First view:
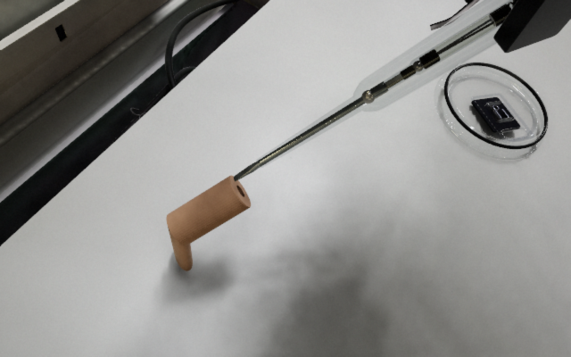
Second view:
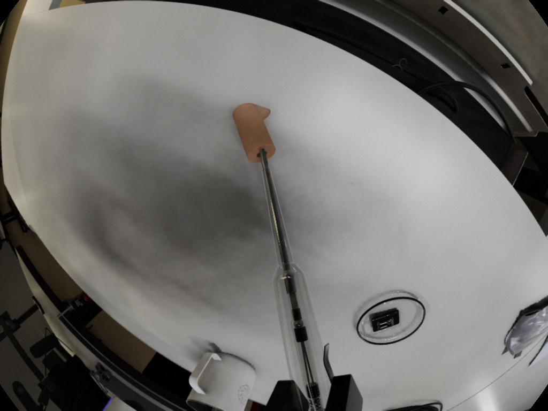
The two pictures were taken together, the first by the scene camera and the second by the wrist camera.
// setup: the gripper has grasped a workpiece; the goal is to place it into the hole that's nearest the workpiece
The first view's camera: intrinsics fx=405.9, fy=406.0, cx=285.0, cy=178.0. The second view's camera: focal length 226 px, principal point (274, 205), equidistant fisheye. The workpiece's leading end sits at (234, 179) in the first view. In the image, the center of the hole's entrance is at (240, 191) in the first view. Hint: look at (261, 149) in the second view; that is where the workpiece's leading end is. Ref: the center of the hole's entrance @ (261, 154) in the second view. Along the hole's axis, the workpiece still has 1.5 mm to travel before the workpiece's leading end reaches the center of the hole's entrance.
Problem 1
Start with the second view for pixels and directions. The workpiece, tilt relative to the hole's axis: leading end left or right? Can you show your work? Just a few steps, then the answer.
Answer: Leading end at (261, 149)
50 mm back along its center line: (281, 240)
If it were straight, that would be at (296, 238)
The difference has a component of 14.7 px left
At about 2.27 px/mm, that's 14.7 / 2.27 = 6.5 mm
Its back end leans asin(6.5 / 50) = 7° that way, so its leading end points right
Answer: right

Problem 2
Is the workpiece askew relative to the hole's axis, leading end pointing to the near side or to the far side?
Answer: far side

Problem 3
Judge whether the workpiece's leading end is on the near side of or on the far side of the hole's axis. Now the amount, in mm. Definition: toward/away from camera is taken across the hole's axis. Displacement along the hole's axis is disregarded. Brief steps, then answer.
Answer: The second view: leading end at (261, 149), hole at (261, 154)
The first view: leading end at (234, 179), hole at (240, 191)
Let g be the gap along the axis, d the offset away from the second view's camera, and s the offset to the right in the second view
s ≈ 0.9 mm
In the second view it looks -2.5 mm out along the axis: 0.86 g + 0.51 d = -2.5
In the first view it looks -5.9 mm across the axis (down is positive): 0.68 d - 0.73 s = -5.9
Solving: g = 1.7 mm, d = -7.7 mm
Answer: near side, 7.7 mm

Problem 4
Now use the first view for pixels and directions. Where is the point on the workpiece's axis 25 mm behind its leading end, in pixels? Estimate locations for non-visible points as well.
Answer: (281, 150)

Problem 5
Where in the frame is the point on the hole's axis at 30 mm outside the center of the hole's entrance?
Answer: (298, 156)

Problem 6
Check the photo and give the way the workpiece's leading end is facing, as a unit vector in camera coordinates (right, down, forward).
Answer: [-0.82, 0.48, 0.32]

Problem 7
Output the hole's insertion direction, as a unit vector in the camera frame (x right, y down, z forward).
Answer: [-0.85, 0.51, 0.14]

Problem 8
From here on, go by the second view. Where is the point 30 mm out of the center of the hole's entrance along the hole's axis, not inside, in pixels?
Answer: (280, 201)

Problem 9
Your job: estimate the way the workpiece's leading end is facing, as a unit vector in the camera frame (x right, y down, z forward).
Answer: [-0.19, -0.89, 0.41]

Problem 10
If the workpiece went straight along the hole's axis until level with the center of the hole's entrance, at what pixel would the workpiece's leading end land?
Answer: (260, 147)

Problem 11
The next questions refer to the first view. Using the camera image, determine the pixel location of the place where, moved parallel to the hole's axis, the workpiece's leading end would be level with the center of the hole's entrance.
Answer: (231, 181)

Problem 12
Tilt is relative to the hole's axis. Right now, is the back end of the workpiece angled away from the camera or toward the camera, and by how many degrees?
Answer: Toward the camera, 11 degrees

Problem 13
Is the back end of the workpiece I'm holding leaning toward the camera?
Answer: Yes.
